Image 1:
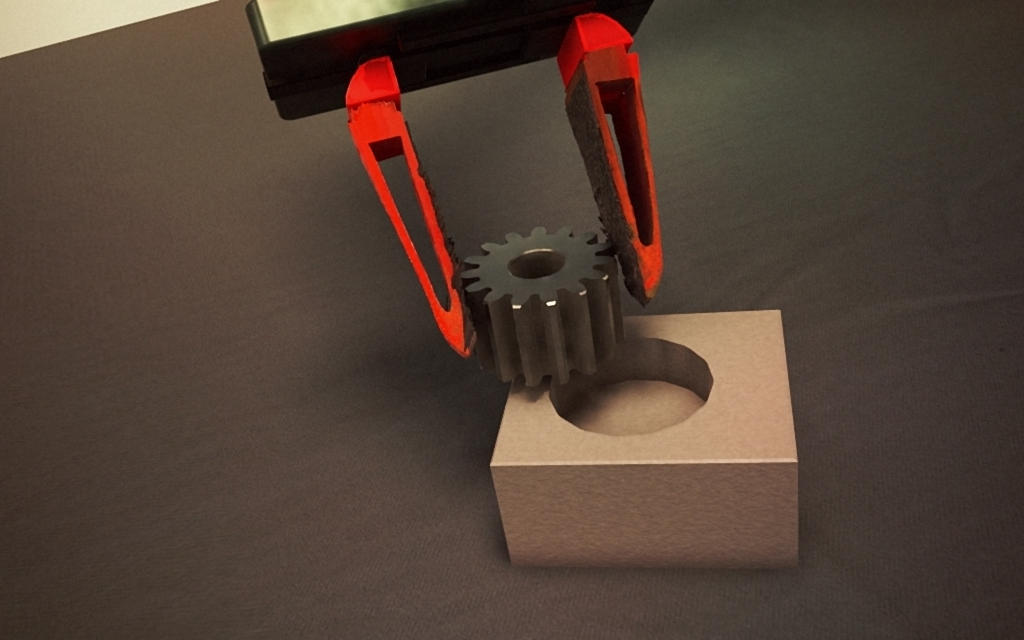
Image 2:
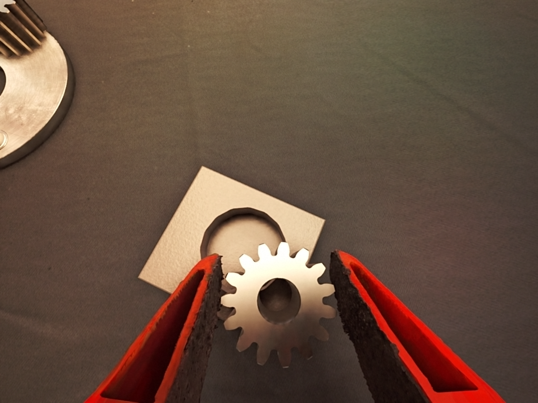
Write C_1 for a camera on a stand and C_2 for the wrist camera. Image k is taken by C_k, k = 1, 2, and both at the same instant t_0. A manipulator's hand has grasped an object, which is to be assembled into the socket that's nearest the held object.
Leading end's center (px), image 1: (548, 341)
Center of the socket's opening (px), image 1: (629, 383)
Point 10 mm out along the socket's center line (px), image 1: (626, 353)
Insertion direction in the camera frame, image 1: [0.15, 0.83, 0.53]
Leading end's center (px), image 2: (275, 293)
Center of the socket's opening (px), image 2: (243, 248)
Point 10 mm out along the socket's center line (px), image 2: (241, 247)
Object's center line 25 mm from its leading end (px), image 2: (278, 300)
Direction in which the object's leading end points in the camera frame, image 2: [-0.02, 0.27, 0.96]
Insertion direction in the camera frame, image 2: [-0.03, 0.26, 0.96]
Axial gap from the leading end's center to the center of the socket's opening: 6.3 mm
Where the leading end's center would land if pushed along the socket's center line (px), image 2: (274, 291)
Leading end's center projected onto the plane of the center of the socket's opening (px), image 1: (551, 359)
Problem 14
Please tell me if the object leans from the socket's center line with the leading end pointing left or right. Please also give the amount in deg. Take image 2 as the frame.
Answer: 0°
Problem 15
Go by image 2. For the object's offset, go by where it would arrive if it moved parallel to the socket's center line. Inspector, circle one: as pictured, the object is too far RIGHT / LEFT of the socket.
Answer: Right
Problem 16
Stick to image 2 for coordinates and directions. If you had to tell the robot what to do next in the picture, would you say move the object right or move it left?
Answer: I'd say move it left.
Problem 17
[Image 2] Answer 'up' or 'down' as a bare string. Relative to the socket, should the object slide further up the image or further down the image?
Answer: up
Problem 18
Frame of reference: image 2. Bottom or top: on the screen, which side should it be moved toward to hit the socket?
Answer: top
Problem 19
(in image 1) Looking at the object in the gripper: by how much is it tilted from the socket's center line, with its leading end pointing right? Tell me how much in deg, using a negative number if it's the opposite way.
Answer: 0
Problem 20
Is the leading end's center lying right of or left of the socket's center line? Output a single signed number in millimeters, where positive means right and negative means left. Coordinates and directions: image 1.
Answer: -20.4
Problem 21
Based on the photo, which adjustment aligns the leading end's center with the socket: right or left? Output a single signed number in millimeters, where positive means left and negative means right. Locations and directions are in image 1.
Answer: -20.4
